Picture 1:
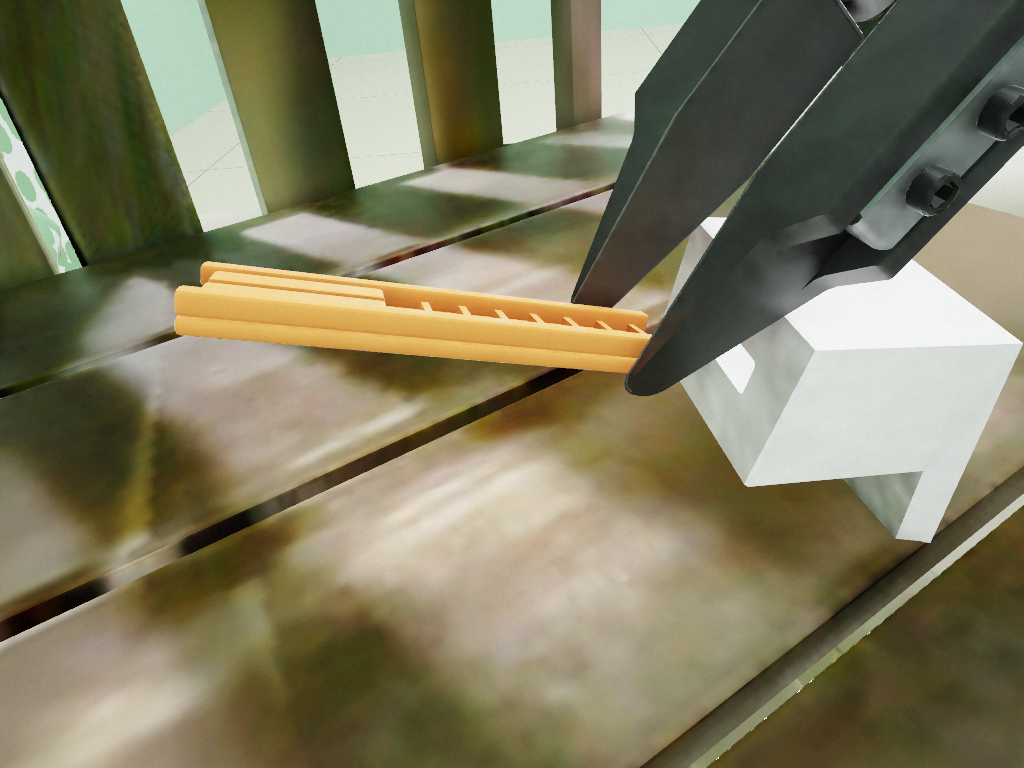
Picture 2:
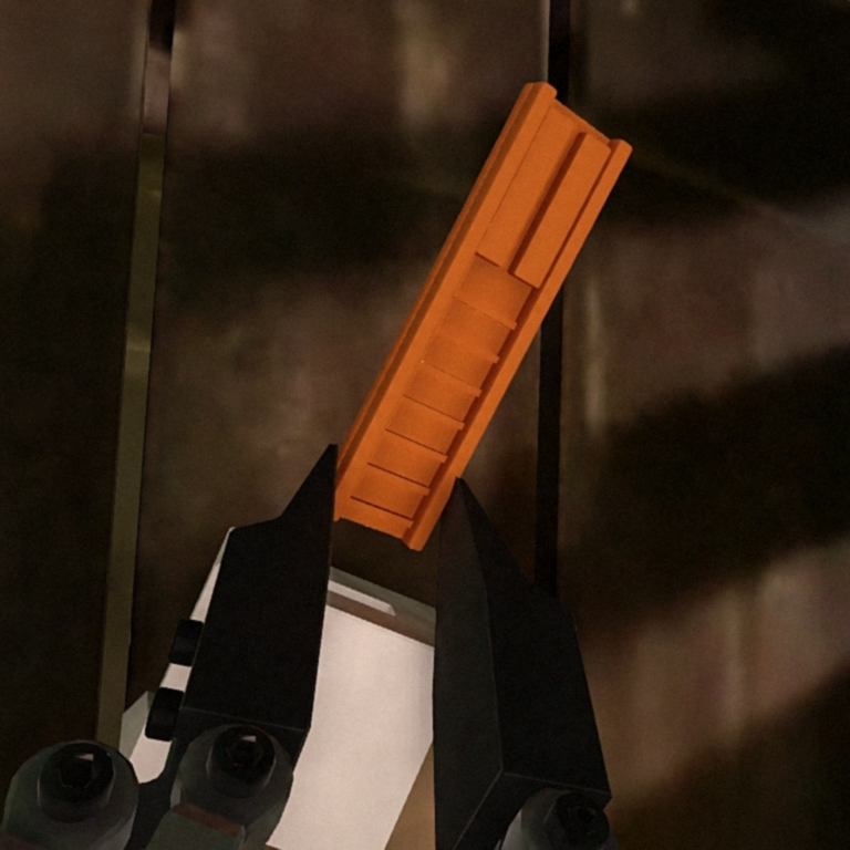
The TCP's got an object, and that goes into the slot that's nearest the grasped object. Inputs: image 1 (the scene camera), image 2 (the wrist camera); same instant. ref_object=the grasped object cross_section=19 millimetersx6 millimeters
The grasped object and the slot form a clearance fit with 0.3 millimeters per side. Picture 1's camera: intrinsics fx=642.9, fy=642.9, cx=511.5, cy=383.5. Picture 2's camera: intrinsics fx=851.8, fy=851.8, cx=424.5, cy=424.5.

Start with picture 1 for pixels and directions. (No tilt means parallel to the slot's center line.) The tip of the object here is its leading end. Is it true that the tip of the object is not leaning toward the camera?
Yes
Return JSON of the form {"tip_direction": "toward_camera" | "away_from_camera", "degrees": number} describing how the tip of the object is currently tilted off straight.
{"tip_direction": "away_from_camera", "degrees": 2.2}
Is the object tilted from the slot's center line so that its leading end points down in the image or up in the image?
Down
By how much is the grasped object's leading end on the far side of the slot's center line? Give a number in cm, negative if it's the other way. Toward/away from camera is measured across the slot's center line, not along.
0.0
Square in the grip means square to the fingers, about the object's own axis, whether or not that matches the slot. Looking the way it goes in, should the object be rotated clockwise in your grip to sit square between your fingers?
Yes
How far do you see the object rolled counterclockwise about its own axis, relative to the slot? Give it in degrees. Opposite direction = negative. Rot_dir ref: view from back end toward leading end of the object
19.2
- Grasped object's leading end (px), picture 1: [663, 342]
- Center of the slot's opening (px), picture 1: [721, 343]
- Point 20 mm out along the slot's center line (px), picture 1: [611, 346]
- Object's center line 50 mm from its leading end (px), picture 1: [356, 311]
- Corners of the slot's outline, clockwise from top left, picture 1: [702, 295], [756, 363], [741, 395], [691, 325]
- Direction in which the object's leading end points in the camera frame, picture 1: [0.96, 0.07, 0.28]
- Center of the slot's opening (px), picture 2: [338, 588]
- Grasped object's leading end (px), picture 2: [367, 528]
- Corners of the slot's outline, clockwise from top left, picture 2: [281, 561], [391, 605], [396, 616], [281, 570]
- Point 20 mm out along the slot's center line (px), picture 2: [388, 474]
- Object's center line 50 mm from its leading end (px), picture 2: [513, 246]
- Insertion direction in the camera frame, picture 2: [-0.41, 0.91, 0.00]
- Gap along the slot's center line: 1.1 cm
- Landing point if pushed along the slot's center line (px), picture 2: [340, 589]
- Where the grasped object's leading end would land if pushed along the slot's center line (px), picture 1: [720, 341]
